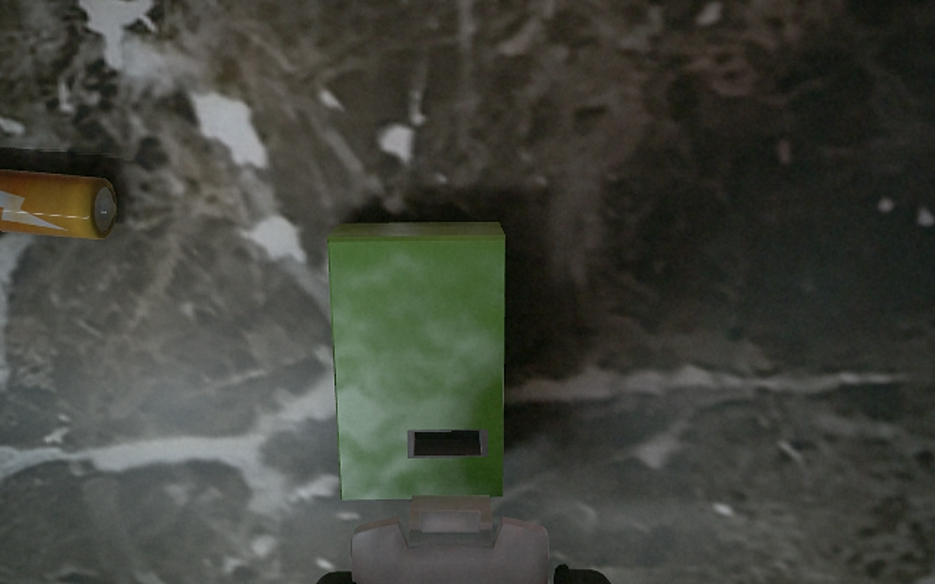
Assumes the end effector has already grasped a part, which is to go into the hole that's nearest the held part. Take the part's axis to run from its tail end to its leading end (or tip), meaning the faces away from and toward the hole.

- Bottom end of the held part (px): [450, 498]
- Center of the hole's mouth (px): [447, 443]
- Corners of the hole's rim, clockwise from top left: [413, 432], [481, 430], [481, 455], [413, 456]
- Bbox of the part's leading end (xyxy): [412, 492, 489, 505]
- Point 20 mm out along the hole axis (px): [448, 505]
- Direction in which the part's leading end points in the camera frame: [-0.02, -0.23, 0.97]
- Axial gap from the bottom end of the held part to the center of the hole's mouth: 23.0 mm
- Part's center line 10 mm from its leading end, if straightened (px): [451, 540]
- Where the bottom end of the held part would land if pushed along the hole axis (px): [449, 428]
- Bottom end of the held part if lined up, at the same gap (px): [448, 517]
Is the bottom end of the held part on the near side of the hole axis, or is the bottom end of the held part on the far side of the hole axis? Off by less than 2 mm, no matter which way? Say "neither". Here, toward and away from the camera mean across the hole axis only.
Near side
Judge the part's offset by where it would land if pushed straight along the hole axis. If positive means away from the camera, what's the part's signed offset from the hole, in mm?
-2.8 mm
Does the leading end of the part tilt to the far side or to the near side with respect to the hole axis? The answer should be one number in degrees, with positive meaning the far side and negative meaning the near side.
1
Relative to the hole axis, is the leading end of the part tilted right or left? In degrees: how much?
Right, 1 degree
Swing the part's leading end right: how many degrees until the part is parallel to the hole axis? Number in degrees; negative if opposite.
-1
